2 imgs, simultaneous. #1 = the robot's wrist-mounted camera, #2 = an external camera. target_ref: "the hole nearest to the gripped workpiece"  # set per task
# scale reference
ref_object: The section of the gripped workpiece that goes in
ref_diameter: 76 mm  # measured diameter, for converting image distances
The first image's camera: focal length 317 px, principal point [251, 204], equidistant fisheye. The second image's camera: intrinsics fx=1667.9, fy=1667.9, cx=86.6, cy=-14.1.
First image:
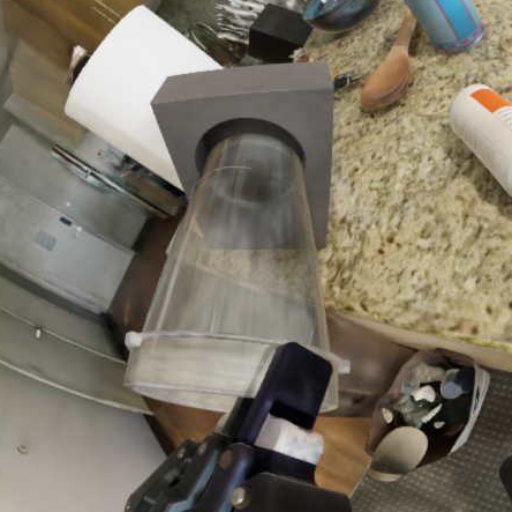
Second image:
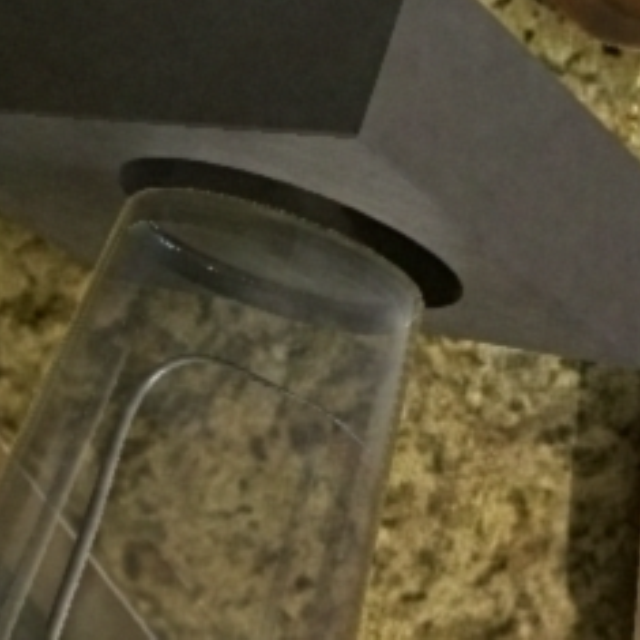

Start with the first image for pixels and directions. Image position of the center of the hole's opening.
[249, 164]
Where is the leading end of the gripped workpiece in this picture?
[253, 171]
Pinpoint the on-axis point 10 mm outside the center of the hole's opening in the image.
[248, 174]
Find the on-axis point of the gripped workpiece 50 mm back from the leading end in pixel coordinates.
[248, 224]
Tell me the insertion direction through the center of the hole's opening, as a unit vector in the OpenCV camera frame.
[0.09, -0.75, 0.66]
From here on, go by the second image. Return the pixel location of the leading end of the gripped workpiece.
[274, 247]
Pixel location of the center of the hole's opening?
[285, 236]
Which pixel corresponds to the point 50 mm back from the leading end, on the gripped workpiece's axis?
[205, 458]
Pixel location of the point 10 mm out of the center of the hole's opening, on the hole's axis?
[271, 276]
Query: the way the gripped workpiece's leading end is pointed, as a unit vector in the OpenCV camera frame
[0.34, -0.88, 0.34]
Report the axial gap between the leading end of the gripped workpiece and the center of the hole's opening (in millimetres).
2 mm
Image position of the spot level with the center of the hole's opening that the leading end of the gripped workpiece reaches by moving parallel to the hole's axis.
[277, 238]
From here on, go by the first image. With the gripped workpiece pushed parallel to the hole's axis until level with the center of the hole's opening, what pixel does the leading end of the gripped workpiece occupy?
[253, 169]
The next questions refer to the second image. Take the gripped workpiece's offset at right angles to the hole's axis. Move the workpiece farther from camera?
No
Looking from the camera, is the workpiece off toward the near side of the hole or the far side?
Far side
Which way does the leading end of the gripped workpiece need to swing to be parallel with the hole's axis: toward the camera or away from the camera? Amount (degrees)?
0 deg
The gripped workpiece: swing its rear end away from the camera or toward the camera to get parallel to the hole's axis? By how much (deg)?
0 deg
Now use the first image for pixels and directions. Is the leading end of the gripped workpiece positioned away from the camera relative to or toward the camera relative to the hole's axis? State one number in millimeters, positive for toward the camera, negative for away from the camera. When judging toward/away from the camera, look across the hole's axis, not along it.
-4
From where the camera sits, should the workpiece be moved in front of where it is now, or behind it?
in front
